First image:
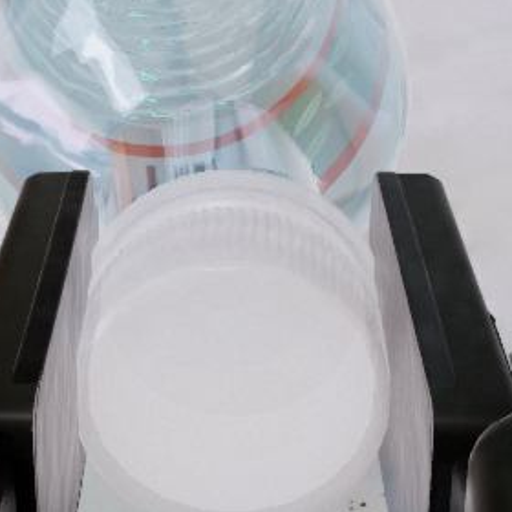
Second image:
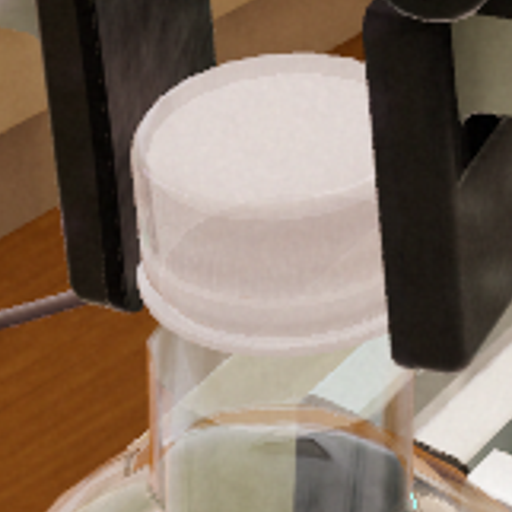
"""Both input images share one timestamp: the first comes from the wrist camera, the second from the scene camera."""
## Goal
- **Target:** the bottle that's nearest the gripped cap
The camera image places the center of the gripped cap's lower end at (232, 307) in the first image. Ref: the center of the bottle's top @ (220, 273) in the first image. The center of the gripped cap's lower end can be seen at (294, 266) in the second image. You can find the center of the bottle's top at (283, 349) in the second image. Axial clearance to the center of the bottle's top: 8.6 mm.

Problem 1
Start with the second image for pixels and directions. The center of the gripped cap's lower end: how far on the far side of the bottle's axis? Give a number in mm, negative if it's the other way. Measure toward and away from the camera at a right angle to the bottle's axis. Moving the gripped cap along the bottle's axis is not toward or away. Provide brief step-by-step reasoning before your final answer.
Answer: The second image: leading end at (294, 266), bottle at (283, 349)
The first image: leading end at (232, 307), bottle at (220, 273)
Let g be the gap along the axis, d the offset away from the second image's camera, and s the offset to the right in the second image
s ≈ 0.8 mm
In the second image it looks 7.5 mm out along the axis: 0.78 g + 0.63 d = 7.5
In the first image it looks 3.2 mm out along the axis: 0.52 g - 0.83 d - 0.2 s = 3.2
Solving: g = 8.6 mm, d = 1.3 mm
Answer: 1.3
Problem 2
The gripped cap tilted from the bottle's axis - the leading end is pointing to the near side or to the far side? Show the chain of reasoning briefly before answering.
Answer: Leading end at (294, 266)
10 mm back along its center line: (285, 173)
If it were straight, that would be at (296, 177)
The difference has a component of 3.7 px to the far side
At about 6.67 px/mm, that's 3.7 / 6.67 = 0.6 mm
Its back end leans asin(0.6 / 10) = 3° that way, so its leading end points to the near side
Answer: near side
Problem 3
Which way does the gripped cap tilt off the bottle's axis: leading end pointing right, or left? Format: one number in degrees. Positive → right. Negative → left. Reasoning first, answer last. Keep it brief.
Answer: Leading end at (294, 266)
10 mm back along its center line: (285, 173)
If it were straight, that would be at (296, 177)
The difference has a component of 11.9 px left
At about 11.24 px/mm, that's 11.9 / 11.24 = 1.1 mm
Its back end leans asin(1.1 / 10) = 6° that way, so its leading end points right
Answer: 6
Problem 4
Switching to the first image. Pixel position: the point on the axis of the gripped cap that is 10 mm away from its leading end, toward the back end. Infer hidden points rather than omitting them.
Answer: (231, 370)
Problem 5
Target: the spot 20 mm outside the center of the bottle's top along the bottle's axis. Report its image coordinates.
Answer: (244, 397)
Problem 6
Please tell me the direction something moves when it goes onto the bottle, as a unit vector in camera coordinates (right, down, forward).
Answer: [-0.10, -0.28, 0.96]
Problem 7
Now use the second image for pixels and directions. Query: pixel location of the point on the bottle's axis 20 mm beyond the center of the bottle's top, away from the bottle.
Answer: (287, 173)
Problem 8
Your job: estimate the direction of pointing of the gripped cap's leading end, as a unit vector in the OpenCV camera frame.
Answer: [0.07, 0.81, 0.58]
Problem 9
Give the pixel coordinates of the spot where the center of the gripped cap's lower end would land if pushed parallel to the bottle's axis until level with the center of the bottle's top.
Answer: (292, 340)
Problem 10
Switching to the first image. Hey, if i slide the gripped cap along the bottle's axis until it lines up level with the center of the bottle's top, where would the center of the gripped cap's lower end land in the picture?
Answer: (222, 259)
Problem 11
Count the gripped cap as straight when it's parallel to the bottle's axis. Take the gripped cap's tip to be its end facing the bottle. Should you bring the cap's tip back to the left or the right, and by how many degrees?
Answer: The left, 7°
